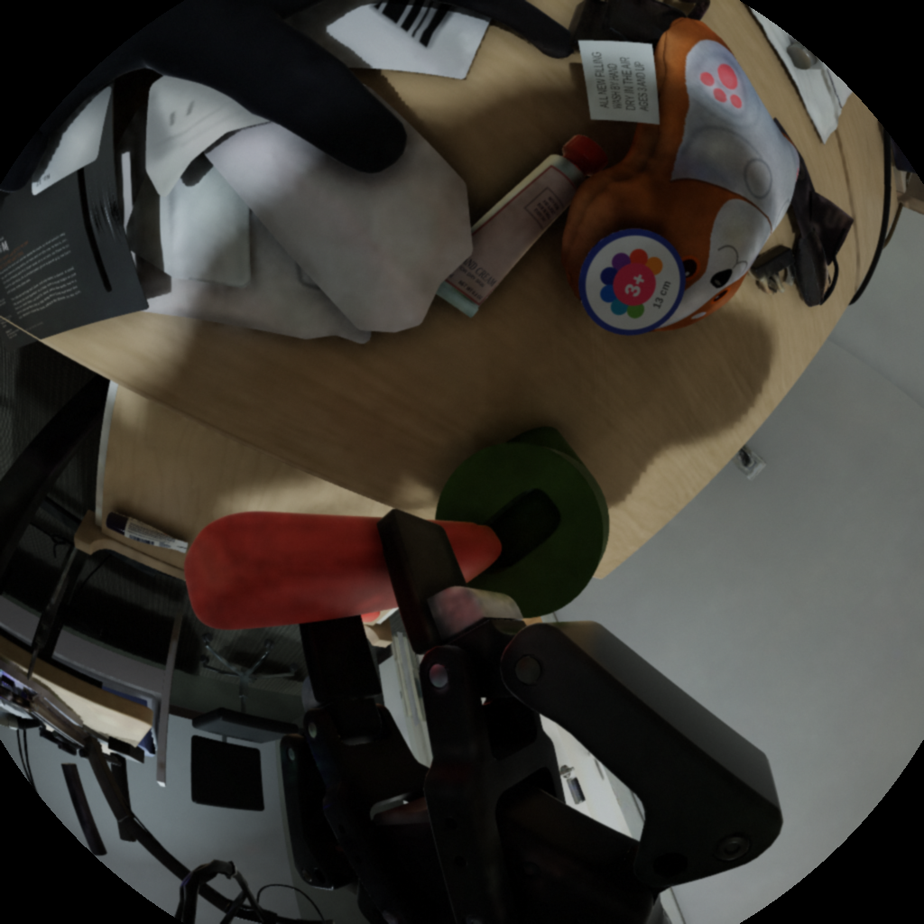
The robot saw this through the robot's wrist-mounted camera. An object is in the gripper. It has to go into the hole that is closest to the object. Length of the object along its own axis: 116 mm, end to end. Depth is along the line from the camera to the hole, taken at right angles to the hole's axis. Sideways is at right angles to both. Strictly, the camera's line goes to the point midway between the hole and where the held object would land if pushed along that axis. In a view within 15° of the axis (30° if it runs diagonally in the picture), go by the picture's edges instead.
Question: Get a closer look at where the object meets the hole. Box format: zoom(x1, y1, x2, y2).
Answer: zoom(120, 330, 670, 880)
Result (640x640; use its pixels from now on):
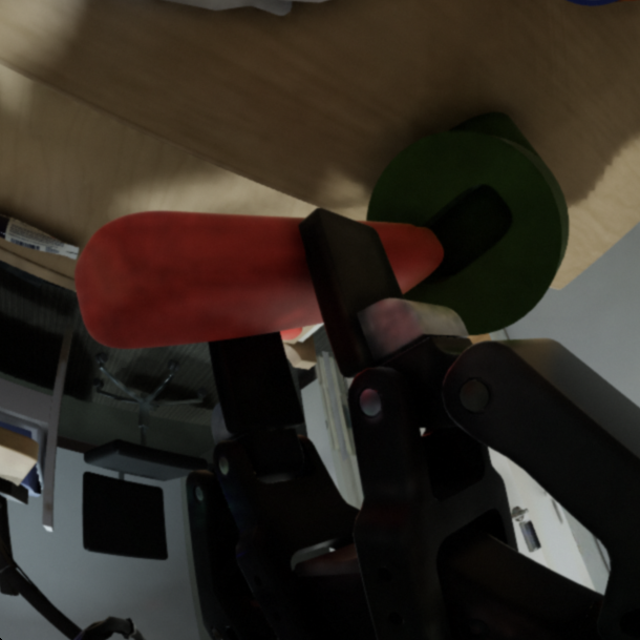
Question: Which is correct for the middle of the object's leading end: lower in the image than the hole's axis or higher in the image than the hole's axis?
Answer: Lower
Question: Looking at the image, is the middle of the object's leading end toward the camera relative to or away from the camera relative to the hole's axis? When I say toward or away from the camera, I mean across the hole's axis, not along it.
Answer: Away
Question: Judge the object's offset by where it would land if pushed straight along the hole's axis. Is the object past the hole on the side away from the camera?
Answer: Yes
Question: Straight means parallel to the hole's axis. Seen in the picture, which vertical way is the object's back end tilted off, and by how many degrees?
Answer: Up, 8.5°
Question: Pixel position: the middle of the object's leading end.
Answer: (398, 269)
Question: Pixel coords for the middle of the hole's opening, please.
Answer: (455, 236)
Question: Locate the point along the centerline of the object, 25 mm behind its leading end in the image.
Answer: (361, 273)
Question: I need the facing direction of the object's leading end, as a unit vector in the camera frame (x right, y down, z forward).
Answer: [0.48, 0.18, 0.86]
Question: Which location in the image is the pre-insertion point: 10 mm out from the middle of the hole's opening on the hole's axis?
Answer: (445, 240)
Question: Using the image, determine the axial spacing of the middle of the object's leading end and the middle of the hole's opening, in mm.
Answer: 6.1
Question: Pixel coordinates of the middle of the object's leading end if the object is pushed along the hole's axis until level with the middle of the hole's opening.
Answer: (405, 266)
